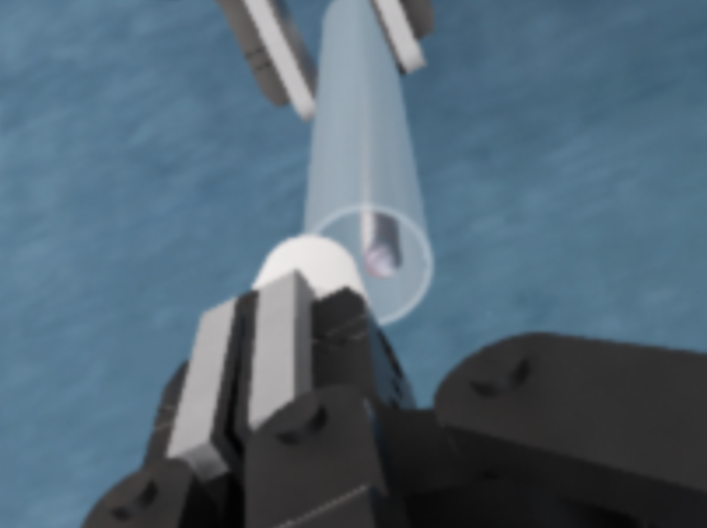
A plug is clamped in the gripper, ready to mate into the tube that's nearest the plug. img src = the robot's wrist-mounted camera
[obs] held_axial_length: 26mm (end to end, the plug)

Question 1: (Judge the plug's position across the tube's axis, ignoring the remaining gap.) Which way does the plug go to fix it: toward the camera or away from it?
Toward the camera, 1.3 mm.
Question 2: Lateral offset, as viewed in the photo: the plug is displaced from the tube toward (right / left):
Left
